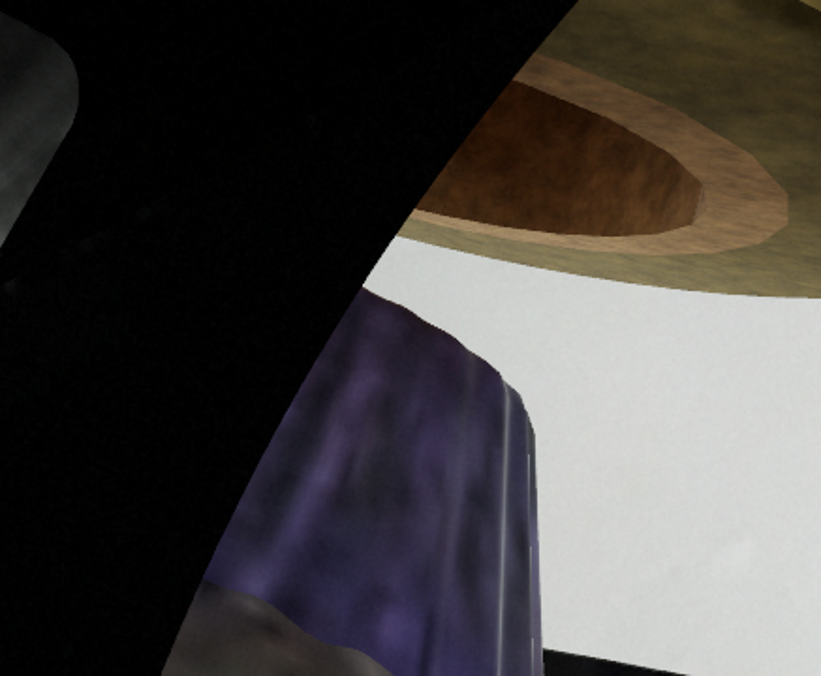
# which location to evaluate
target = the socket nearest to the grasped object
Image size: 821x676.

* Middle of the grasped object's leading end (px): (336, 334)
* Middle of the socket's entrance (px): (396, 146)
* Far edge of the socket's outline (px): (379, 200)
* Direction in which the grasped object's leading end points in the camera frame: [0.43, -0.88, 0.20]
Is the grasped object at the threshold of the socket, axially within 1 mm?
No
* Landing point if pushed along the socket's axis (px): (393, 136)
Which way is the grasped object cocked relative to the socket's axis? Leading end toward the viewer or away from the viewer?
Away
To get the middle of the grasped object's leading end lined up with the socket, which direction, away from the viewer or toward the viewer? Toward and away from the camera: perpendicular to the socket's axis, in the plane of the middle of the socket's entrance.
Away
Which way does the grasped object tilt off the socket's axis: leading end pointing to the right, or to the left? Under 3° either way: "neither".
Right
